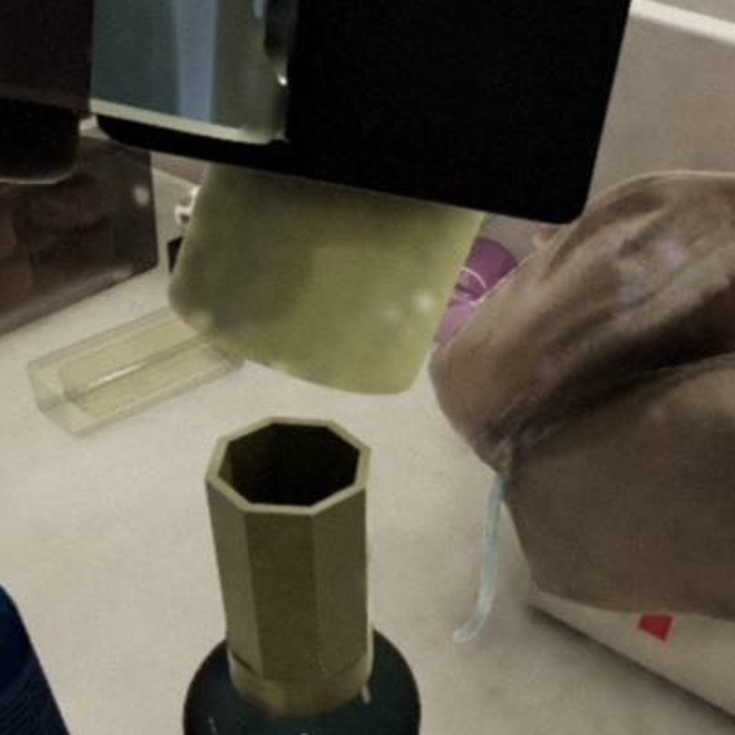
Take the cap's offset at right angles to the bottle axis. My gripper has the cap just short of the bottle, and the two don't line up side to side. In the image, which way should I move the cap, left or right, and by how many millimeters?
Left, 1.1 mm
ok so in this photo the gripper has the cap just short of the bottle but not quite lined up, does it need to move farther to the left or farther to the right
farther to the left
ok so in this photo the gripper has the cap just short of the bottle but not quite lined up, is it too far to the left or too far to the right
too far to the right
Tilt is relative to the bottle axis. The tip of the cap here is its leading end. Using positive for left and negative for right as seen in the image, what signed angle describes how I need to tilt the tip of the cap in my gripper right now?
-21°
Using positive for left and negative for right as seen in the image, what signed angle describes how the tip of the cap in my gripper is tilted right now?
21°
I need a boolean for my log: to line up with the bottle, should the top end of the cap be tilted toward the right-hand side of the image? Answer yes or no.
no
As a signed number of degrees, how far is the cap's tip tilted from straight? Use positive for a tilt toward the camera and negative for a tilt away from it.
+16°
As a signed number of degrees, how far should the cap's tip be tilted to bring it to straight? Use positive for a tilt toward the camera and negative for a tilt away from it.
-16°
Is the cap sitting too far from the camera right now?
No
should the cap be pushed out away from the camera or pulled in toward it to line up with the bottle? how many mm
pushed out away from the camera, 12.3 mm
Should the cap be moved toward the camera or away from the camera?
away from the camera
